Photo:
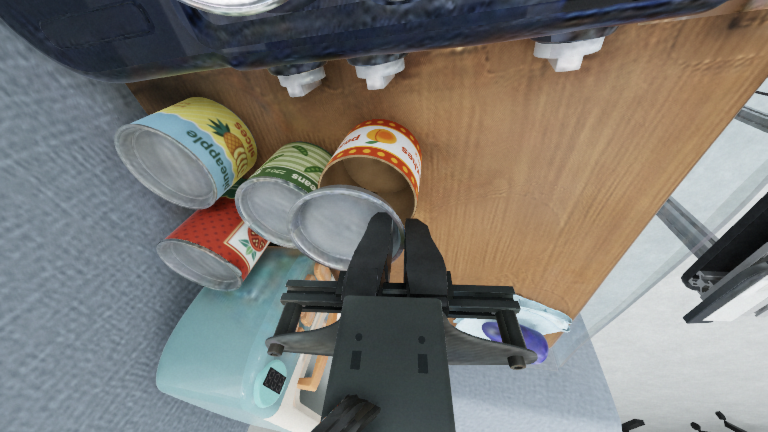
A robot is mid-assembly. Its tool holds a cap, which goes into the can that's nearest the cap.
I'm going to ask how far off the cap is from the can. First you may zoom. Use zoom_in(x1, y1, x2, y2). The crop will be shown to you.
zoom_in(270, 80, 470, 280)
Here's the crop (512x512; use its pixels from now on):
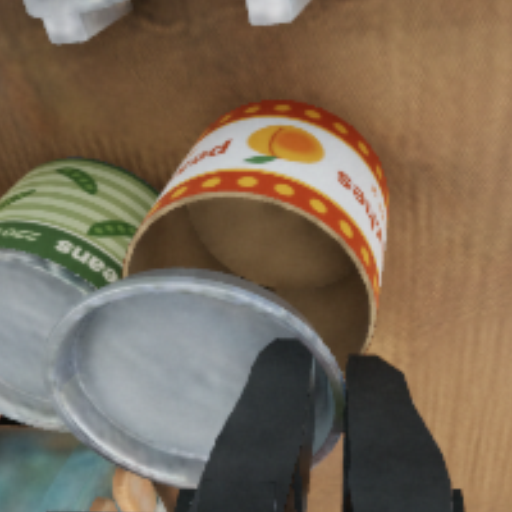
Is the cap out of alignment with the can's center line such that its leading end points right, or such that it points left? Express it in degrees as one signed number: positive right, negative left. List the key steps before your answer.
Leading end at [202, 374]
10 mm back along its center line: [193, 407]
If it were straight, that would be at [189, 406]
The difference has a component of 4.0 px right
At about 4.62 px/mm, that's 4.0 / 4.62 = 0.9 mm
Its back end leans asin(0.9 / 10) = 5° that way, so its leading end points left
Final answer: -5
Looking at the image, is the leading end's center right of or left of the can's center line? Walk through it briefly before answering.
Leading end at [202, 374], can at [247, 307]
Gap along the axis ≈ 24.2 mm
Pushed straight in, it lands at [228, 309]
Its miss has a component of 16.8 px left
Scale that way ≈ 3.93 px/mm
Offset = 16.8 / 3.93 = 4.3 mm
Final answer: Left
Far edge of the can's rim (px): [216, 385]
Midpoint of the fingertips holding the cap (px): [330, 384]
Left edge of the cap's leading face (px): [71, 335]
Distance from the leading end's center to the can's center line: 5.2 mm
